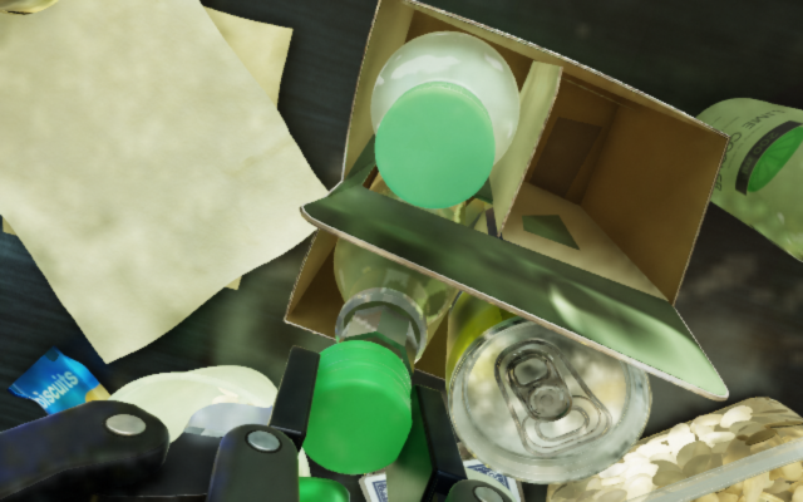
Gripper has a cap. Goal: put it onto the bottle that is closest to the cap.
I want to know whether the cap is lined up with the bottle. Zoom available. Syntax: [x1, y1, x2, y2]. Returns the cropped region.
[250, 270, 450, 470]
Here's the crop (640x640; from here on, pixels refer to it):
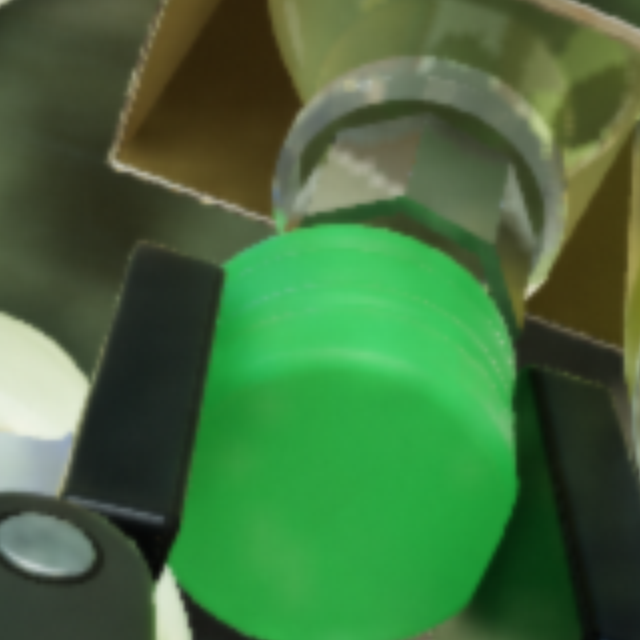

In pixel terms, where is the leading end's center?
(345, 359)

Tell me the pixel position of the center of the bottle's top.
(388, 312)

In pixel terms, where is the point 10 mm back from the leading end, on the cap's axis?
(338, 440)

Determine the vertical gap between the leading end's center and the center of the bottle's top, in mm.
3.2

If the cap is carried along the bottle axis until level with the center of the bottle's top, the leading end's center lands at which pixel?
(352, 336)

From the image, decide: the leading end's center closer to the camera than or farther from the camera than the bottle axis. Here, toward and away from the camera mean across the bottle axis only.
farther

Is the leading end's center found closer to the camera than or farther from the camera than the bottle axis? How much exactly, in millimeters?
3.1 mm farther

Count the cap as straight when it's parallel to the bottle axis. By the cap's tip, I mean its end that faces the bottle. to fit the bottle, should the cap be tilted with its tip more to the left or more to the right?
right

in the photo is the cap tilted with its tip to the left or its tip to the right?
left
